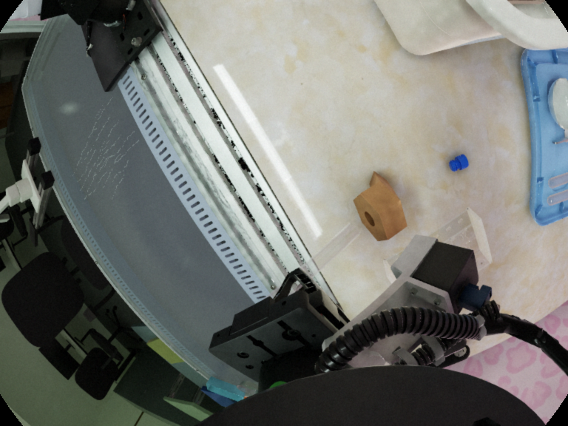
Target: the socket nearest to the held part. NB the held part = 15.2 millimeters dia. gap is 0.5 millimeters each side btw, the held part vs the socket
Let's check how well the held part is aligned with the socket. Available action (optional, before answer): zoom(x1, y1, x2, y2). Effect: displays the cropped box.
zoom(290, 180, 390, 280)
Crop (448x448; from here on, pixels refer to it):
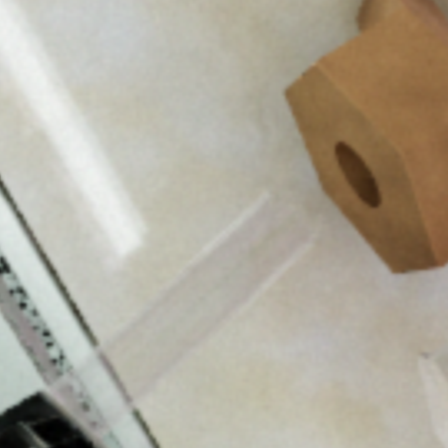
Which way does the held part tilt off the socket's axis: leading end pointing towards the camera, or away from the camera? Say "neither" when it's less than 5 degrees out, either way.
neither
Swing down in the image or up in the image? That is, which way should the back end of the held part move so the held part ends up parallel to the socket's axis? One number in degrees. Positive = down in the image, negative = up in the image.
-11.0
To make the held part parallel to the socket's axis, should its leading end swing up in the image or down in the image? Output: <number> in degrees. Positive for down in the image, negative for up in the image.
11.0
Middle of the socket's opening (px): (357, 175)
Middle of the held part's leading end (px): (289, 217)
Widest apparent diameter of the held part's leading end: 71 px
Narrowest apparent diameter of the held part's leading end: 19 px
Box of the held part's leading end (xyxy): [264, 190, 315, 244]
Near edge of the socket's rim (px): (368, 168)
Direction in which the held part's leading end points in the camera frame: [0.75, -0.65, 0.08]
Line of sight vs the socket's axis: 70.9 degrees
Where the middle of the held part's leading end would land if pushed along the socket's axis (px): (353, 177)
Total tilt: 11.0 degrees
